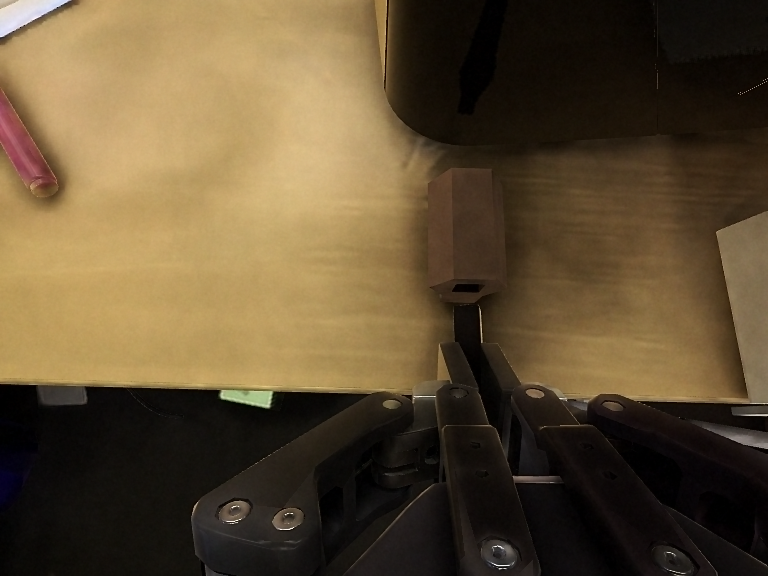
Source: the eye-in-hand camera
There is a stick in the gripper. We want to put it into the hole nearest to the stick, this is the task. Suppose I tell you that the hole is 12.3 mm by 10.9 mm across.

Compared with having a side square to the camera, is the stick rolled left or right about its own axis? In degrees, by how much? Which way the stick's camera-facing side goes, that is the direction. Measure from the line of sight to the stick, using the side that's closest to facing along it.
5 degrees left

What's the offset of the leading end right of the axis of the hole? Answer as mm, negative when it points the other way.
-1

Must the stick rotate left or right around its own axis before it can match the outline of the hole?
right

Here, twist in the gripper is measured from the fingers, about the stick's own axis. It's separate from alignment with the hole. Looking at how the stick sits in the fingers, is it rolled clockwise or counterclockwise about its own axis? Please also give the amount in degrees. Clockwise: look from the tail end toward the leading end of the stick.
15 degrees counterclockwise

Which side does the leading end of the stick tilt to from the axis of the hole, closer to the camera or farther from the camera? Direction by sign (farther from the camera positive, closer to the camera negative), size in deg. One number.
-1

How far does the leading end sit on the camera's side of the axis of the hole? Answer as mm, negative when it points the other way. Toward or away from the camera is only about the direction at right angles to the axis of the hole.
0
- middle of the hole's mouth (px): (467, 288)
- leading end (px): (467, 307)
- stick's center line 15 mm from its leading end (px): (468, 346)
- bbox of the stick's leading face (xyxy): [452, 303, 480, 310]
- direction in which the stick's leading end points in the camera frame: [0.00, -0.97, 0.25]

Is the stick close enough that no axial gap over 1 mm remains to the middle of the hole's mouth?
no
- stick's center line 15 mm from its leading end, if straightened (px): (468, 346)
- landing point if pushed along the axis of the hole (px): (466, 288)
